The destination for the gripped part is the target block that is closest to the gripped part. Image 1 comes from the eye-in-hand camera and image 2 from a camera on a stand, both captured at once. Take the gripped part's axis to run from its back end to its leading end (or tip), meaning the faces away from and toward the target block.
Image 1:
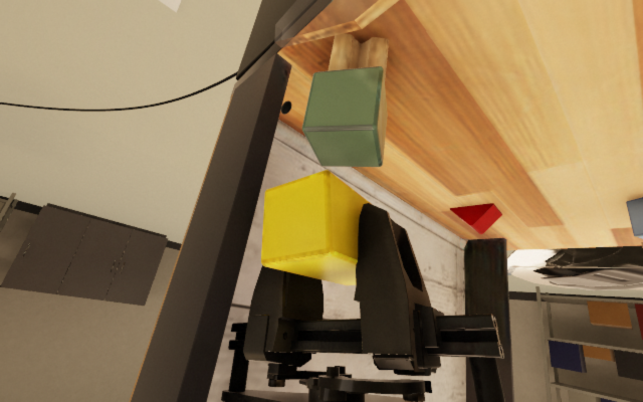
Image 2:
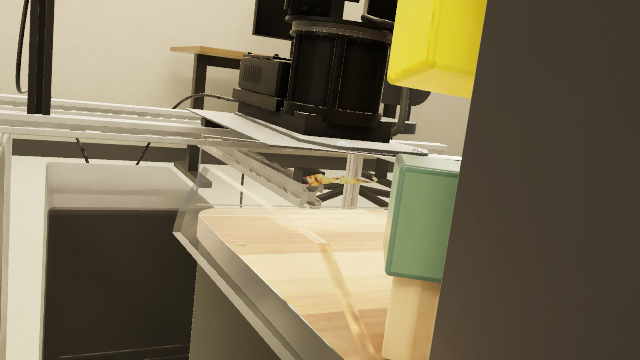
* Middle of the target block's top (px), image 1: [344, 150]
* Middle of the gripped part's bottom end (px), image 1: [337, 206]
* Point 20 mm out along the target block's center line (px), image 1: [337, 194]
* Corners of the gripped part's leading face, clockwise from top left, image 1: [263, 188], [327, 166], [394, 219], [343, 230]
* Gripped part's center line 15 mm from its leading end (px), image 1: [338, 240]
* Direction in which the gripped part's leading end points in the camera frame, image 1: [-0.01, -0.91, 0.41]
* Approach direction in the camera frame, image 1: [0.16, -0.92, 0.36]
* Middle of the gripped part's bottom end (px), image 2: [510, 96]
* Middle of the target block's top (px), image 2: [451, 164]
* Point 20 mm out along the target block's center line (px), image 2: [463, 91]
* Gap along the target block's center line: 20.2 mm
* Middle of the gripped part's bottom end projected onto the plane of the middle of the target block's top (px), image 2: [497, 171]
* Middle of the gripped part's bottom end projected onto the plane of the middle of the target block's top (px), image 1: [343, 164]
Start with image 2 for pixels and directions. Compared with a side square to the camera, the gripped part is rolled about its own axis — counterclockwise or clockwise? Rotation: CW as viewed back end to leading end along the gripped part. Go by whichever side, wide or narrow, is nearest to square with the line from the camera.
Counterclockwise
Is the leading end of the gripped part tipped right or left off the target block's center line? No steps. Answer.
Right
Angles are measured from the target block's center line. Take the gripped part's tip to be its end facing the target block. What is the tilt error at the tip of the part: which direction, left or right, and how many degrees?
Right, 2°
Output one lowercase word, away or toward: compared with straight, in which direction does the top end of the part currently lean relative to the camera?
away
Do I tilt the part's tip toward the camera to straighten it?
No.
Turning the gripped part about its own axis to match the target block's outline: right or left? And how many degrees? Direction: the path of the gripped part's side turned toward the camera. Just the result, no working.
19° left
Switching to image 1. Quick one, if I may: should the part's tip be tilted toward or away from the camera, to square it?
Toward
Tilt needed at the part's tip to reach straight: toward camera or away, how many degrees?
Toward, 3°
